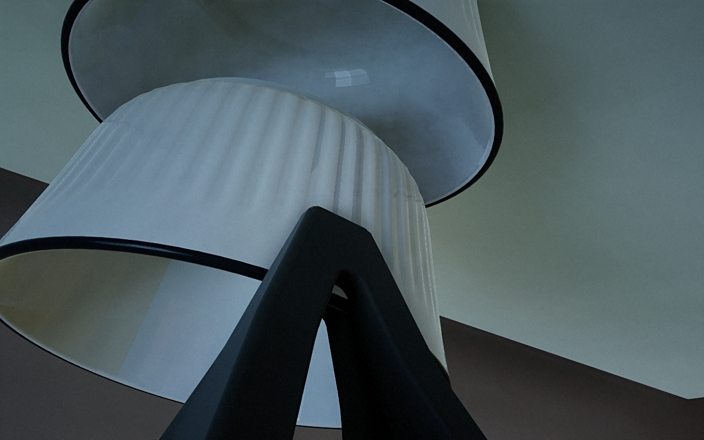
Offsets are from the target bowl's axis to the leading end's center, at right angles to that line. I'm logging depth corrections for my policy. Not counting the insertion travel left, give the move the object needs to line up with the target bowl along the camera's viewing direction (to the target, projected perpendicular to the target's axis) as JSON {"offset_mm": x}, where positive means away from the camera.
{"offset_mm": -18}
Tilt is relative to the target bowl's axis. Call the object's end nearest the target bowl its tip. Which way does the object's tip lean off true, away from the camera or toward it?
Away
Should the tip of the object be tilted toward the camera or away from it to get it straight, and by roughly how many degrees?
Toward the camera, 4°
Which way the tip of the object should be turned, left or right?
It should be turned to the left.
